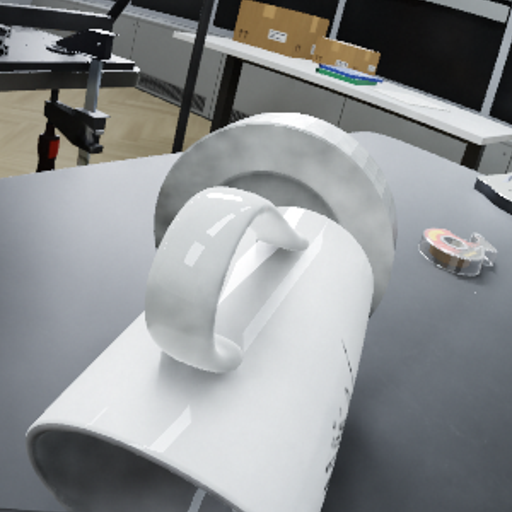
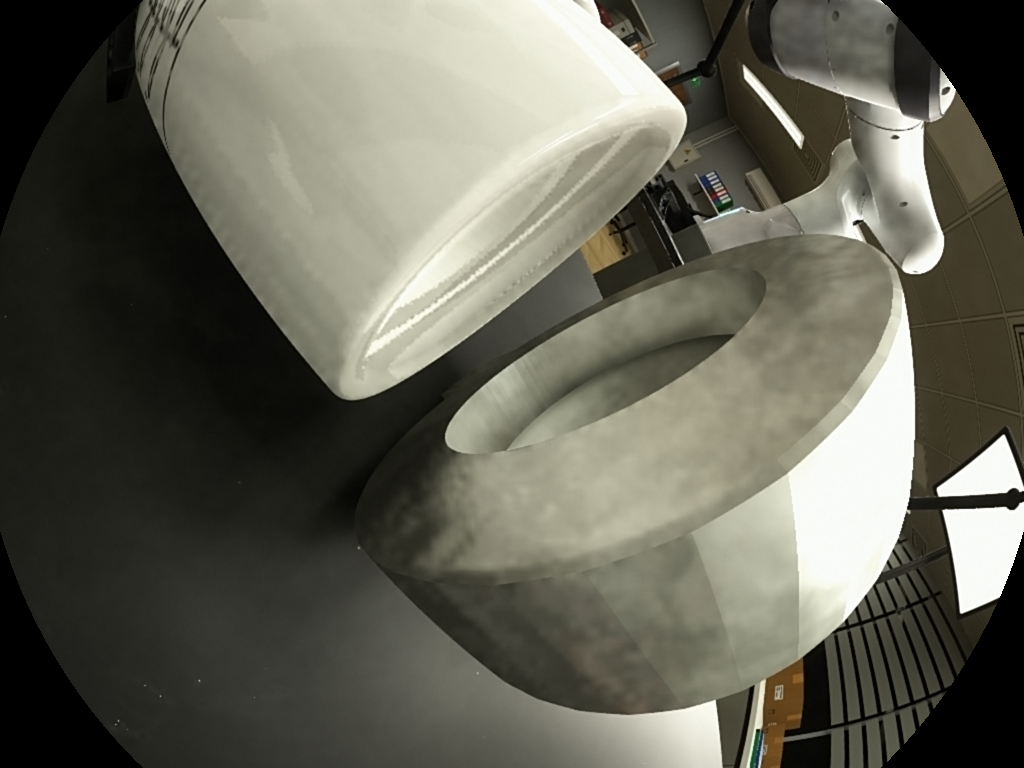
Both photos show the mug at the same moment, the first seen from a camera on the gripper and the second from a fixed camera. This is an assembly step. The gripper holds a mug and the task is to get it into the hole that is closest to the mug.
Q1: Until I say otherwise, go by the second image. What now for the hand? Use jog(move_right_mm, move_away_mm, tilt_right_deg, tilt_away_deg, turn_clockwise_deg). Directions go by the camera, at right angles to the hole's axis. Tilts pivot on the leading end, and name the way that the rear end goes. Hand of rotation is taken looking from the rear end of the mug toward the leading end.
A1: jog(4.9, 19.6, 10, -6, 0)

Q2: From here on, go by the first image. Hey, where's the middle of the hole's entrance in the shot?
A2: (265, 248)

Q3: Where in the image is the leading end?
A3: (296, 275)

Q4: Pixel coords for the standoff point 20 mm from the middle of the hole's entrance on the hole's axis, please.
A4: (253, 264)

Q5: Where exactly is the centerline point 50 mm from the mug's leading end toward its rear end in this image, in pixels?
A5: (253, 351)

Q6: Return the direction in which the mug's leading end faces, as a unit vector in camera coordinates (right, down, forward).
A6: [0.34, -0.44, 0.83]

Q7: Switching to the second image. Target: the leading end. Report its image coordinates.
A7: (522, 266)

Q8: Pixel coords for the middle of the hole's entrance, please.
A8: (595, 343)

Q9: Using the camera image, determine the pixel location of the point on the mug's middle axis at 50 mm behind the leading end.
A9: (362, 97)

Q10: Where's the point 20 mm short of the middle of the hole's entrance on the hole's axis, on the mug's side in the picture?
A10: (550, 262)

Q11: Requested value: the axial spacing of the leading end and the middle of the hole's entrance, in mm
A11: 21.1 mm

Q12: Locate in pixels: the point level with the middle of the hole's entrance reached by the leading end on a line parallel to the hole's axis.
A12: (585, 378)

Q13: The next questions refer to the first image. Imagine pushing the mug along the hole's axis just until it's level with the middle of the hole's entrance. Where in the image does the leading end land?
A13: (306, 257)
